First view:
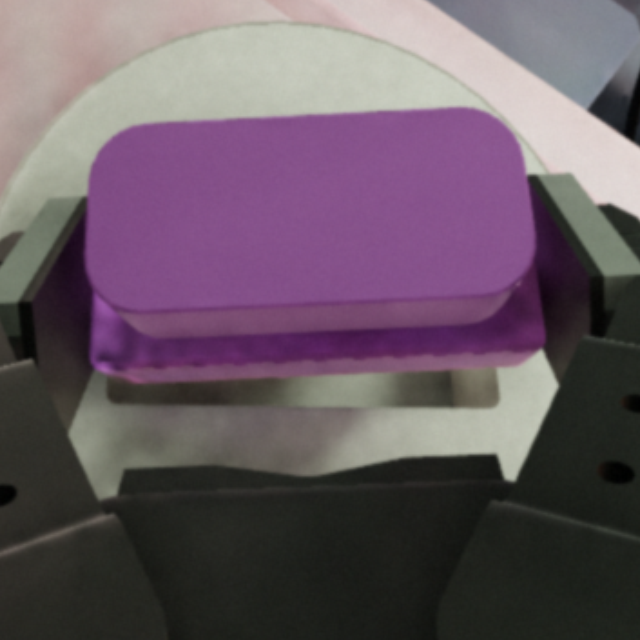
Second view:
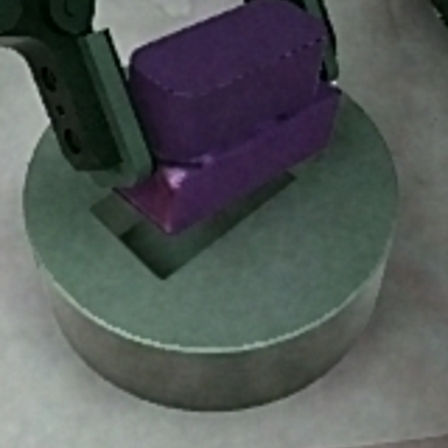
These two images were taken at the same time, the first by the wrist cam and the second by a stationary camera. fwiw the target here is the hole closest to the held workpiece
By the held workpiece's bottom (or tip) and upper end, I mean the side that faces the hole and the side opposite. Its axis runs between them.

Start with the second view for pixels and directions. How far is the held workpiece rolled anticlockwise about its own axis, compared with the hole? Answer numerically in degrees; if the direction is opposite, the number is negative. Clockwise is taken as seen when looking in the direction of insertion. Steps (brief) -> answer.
Across its bottom, its midline runs from [178, 129] to [257, 187]
Matched to the hole, that would run from [179, 129] to [257, 188]
So it's rolled about 1° anticlockwise
Answer: 1
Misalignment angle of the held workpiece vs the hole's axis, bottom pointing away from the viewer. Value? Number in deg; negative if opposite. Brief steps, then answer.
If it were straight, the held workpiece would be seen about 38° from end-on
It's seen about 51° from end-on
Its upper end leans 51 - 38 = 13° away from the viewer, so its bottom points toward the viewer
Answer: -13
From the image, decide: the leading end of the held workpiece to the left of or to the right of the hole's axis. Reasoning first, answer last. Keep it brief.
Bottom at [217, 157], hole at [210, 180]
Gap along the axis ≈ 11.6 mm
Pushed straight in, it lands at [217, 182]
Its miss has a component of 7.2 px to the right
Scale that way ≈ 3.48 px/mm
Offset = 7.2 / 3.48 = 2.1 mm
Answer: right
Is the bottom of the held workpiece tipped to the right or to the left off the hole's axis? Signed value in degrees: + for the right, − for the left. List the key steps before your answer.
Bottom at [217, 157]
30 mm back along its center line: [230, 68]
If it were straight, that would be at [215, 83]
The difference has a component of 15.0 px to the right
At about 3.94 px/mm, that's 15.0 / 3.94 = 3.8 mm
Its upper end leans asin(3.8 / 30) = 7° that way, so its bottom points to the left
Answer: -7
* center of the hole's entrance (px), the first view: [307, 302]
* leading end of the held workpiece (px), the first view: [314, 270]
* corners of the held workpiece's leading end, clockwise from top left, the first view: [121, 184], [500, 165], [528, 366], [113, 385]
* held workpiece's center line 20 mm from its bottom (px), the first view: [311, 240]
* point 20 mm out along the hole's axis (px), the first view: [333, 268]
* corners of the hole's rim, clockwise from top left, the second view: [87, 209], [251, 93], [328, 153], [162, 282]
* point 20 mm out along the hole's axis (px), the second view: [209, 136]
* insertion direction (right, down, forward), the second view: [0.07, 0.57, 0.82]
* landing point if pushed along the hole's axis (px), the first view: [300, 290]
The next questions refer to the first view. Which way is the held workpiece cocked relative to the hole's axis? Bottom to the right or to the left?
right
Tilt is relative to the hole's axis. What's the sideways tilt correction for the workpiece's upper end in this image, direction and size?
Right, 13°
